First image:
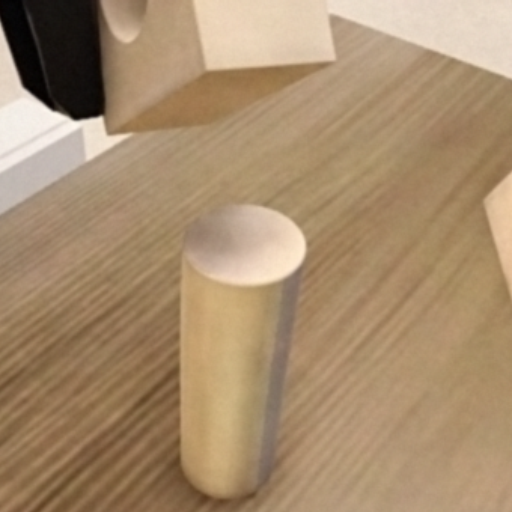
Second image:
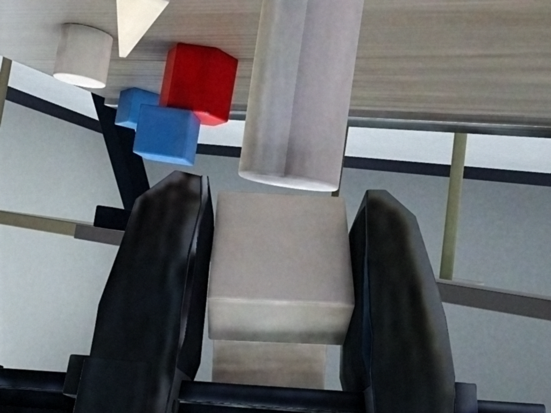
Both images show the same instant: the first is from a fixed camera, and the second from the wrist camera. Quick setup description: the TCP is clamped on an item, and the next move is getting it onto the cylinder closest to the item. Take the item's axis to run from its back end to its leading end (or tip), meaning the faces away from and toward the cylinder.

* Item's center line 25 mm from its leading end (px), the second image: (271, 362)
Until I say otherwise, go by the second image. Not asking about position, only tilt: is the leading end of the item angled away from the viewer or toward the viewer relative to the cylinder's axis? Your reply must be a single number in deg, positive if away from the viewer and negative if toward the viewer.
40
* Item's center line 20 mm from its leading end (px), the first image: (190, 9)
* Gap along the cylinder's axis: 26.2 mm
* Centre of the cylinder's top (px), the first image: (245, 240)
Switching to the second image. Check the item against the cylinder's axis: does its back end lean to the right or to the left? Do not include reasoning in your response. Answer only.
Right
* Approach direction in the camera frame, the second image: [0.15, -0.99, 0.06]
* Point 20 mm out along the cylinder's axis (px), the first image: (250, 168)
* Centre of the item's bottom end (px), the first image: (208, 103)
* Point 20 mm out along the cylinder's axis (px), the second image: (277, 251)
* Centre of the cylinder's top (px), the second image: (287, 184)
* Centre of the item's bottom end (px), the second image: (272, 275)
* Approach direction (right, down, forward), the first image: [-0.11, 0.67, 0.73]
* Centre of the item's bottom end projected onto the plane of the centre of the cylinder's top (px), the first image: (206, 200)
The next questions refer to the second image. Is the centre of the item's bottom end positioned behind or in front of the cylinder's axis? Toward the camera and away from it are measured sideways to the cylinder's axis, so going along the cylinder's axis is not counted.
In front
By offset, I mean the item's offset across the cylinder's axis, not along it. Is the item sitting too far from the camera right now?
No
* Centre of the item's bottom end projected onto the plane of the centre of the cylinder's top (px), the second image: (287, 177)
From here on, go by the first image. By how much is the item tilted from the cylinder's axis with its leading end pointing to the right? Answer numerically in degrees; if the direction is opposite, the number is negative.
14
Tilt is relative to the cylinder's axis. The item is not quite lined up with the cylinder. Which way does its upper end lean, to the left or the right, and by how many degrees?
To the left, 14°
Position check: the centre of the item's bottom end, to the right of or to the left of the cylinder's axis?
Left
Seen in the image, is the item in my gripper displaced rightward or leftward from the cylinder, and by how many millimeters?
Leftward, 9.7 mm
